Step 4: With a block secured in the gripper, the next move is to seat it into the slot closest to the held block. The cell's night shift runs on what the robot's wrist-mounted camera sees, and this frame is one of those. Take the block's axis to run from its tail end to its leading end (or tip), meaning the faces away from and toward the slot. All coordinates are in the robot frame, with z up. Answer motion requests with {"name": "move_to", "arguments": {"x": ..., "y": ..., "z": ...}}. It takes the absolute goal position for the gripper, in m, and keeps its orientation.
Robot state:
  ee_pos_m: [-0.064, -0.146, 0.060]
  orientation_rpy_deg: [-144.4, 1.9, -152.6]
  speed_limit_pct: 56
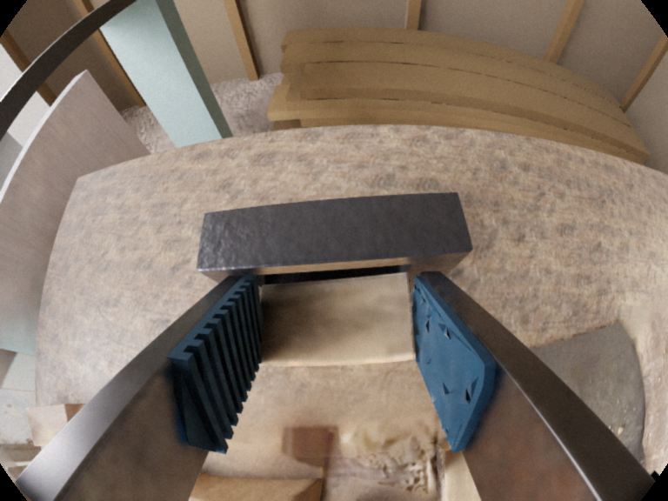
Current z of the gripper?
0.060
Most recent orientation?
[-144.4, 1.9, -152.6]
